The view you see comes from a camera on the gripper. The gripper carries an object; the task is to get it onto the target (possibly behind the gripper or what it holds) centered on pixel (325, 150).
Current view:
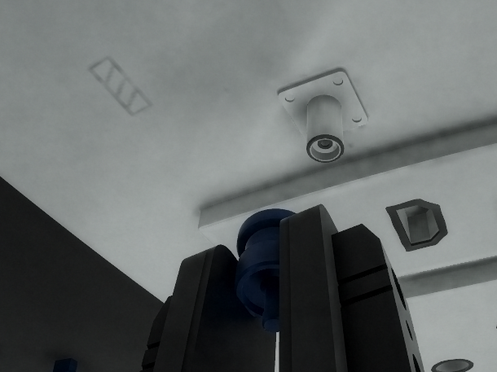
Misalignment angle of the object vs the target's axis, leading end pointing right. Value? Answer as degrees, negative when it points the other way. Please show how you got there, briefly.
Leading end at (276, 239)
20 mm back along its center line: (272, 315)
If it were straight, that would be at (271, 336)
The difference has a component of 2.9 px right
At about 6.22 px/mm, that's 2.9 / 6.22 = 0.5 mm
Its back end leans asin(0.5 / 20) = 1° that way, so its leading end points left
So: -1
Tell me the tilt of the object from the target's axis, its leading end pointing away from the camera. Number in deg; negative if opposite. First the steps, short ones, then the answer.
If it were straight, the object would be seen about 53° from end-on
It's seen about 36° from end-on
Its back end leans 53 - 36 = 17° toward the camera, so its leading end points away from the camera
So: 17
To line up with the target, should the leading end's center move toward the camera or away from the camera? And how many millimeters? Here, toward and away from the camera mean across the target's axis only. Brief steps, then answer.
Leading end at (276, 239), target at (325, 150)
Gap along the axis ≈ 25.8 mm
Pushed straight on, it lands at (282, 146)
Its miss has a component of 2.8 px toward the camera
Scale that way ≈ 3.31 px/mm
Offset = 2.8 / 3.31 = 0.8 mm
So: away, 0.8 mm
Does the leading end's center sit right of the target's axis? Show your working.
Leading end at (276, 239), target at (325, 150)
Gap along the axis ≈ 25.8 mm
Pushed straight on, it lands at (282, 146)
Its miss has a component of 43.2 px left
Scale that way ≈ 4.54 px/mm
Offset = 43.2 / 4.54 = 9.5 mm
So: no
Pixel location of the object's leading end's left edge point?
(237, 239)
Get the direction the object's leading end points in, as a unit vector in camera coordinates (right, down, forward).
[0.02, -0.68, 0.74]
